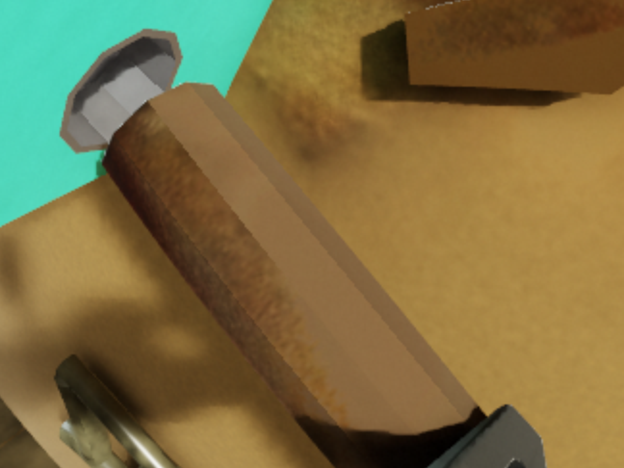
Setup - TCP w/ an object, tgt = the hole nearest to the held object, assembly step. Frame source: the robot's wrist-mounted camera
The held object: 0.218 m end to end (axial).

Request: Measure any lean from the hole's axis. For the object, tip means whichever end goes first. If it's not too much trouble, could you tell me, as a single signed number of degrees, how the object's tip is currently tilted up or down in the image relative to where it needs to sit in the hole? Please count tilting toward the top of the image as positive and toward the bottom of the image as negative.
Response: +8°
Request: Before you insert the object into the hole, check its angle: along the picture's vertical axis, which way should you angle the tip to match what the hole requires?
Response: Down
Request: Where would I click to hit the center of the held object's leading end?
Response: (159, 129)
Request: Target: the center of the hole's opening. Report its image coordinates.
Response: (124, 93)
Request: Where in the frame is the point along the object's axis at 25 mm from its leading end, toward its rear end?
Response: (217, 203)
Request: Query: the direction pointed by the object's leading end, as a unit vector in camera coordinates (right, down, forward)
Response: [-0.62, -0.76, 0.21]
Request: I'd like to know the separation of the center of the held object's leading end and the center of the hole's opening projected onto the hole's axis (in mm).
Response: 14.3 mm
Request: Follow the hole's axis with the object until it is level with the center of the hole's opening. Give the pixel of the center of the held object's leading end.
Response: (125, 96)
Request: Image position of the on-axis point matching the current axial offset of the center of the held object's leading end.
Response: (158, 126)
